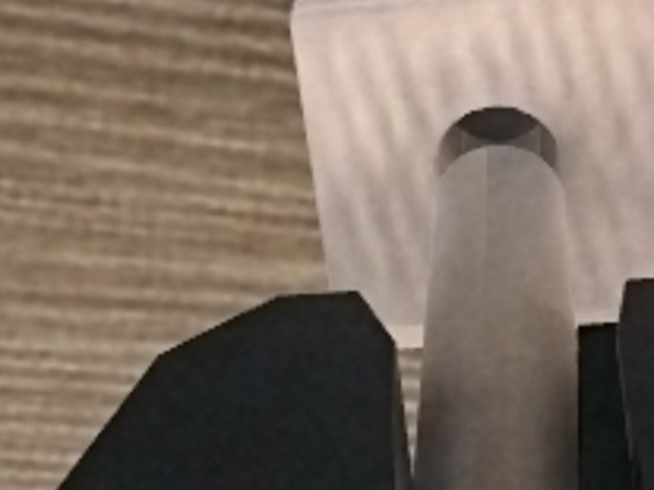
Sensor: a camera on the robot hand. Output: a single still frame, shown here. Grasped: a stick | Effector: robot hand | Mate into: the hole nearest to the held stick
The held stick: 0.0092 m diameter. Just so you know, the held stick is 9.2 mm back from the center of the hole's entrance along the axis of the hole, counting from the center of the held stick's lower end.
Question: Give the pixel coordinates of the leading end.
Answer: (499, 200)
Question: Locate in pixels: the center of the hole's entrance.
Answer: (498, 165)
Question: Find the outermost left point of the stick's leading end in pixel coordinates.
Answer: (434, 200)
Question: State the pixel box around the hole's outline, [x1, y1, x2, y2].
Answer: [435, 110, 560, 219]
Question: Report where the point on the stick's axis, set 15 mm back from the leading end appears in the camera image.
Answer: (500, 328)
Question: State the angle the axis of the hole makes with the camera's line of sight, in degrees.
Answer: 29.3
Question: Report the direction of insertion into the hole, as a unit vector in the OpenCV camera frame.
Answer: [-0.02, -0.37, 0.93]
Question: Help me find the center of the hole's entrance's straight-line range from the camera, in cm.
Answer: 11.1 cm
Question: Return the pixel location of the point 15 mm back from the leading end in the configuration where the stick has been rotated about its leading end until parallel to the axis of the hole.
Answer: (499, 327)
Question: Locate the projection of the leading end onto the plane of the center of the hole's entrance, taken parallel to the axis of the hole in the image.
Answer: (499, 138)
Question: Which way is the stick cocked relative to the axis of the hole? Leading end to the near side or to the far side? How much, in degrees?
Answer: 0.2 degrees to the near side
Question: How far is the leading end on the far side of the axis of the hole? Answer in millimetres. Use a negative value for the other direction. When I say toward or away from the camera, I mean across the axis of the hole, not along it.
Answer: -2.4
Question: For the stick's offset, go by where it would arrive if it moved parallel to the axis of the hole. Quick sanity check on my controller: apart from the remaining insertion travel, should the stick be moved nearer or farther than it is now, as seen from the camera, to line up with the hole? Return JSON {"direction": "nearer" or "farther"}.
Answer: {"direction": "farther"}
